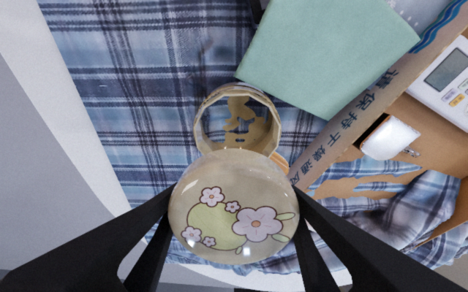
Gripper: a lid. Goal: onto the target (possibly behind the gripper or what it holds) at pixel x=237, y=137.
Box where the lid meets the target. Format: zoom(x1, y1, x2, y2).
zoom(140, 70, 360, 290)
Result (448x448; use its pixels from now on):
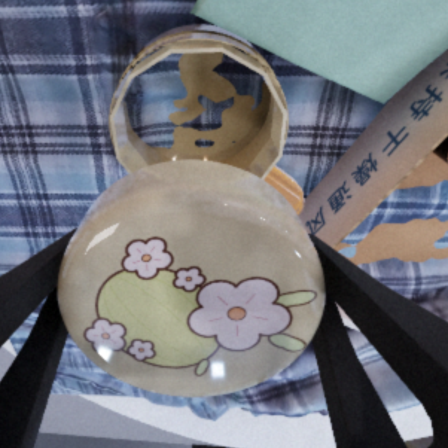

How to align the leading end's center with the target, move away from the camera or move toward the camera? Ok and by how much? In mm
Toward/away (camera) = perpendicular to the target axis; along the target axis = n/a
Toward, 27.3 mm

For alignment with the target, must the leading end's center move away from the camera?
No

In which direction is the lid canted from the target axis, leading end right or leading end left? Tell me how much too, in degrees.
0 deg

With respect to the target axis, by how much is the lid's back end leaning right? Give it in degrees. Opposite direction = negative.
0

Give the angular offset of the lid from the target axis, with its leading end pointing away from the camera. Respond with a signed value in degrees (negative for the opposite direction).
+7

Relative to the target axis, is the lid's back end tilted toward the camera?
Yes

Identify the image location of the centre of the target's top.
x=198, y=137

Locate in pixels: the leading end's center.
x=191, y=266

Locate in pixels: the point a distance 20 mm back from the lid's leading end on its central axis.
x=190, y=318

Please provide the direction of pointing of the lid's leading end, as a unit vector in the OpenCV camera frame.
[0.01, -0.37, 0.93]

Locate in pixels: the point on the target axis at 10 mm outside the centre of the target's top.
x=198, y=149

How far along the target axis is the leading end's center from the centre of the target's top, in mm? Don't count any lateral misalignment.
39.6 mm

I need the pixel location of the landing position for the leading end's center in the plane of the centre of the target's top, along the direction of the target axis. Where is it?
x=193, y=194
